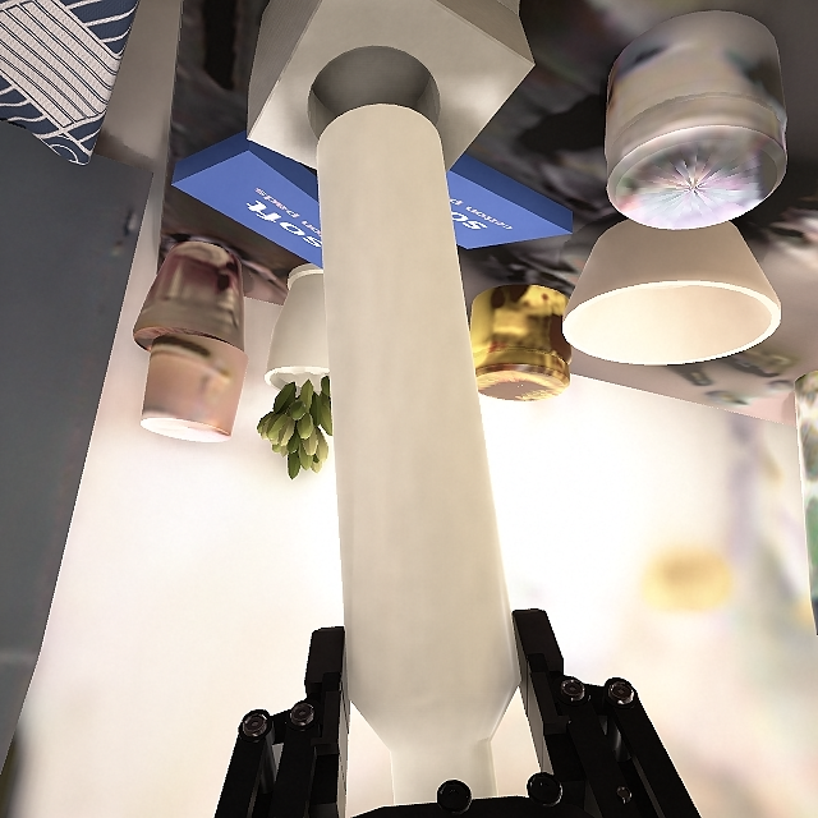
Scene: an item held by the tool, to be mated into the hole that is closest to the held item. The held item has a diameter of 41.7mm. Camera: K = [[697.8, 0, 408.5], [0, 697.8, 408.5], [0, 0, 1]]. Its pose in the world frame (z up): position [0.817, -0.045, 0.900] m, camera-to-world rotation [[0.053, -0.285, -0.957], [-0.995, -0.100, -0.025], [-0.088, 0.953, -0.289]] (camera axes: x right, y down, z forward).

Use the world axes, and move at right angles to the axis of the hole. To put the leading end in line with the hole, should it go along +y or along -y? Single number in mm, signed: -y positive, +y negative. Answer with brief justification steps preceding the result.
Move right ≈ 0.1 mm, along [0.09, -0.98, -0.20]
Move farther from the camera ≈ -12.7 mm, along [-0.96, -0.13, 0.25]
y: 0.1 × -0.98 + -12.7 × -0.13 = 1.6 mm
Answer: -1.6
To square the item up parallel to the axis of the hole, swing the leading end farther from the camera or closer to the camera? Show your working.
Leading end at [379, 153]
50 mm back along its center line: [392, 279]
If it were straight, that would be at [391, 262]
The difference has a component of 18.5 px farther from the camera
At about 2.31 px/mm, that's 18.5 / 2.31 = 8.0 mm
Its back end leans asin(8.0 / 50) = 9° that way, so its leading end points closer to the camera
Answer: farther
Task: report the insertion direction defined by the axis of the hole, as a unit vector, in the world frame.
[-0.27, 0.17, -0.95]
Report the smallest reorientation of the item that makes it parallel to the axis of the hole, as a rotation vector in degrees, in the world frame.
[0, 9, 2]
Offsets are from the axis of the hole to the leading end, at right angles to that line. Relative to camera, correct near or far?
Near
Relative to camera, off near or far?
Far
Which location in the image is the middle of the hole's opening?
[374, 110]
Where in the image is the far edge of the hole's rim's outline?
[380, 165]
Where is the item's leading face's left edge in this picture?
[317, 160]
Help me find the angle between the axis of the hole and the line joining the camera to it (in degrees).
35°
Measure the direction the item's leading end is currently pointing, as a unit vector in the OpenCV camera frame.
[-0.10, -0.92, 0.39]
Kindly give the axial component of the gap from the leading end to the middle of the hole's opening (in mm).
5.2 mm
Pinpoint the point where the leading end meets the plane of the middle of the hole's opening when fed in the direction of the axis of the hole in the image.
[378, 143]
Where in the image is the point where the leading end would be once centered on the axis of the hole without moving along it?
[375, 120]
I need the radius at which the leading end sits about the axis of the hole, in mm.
12.7 mm
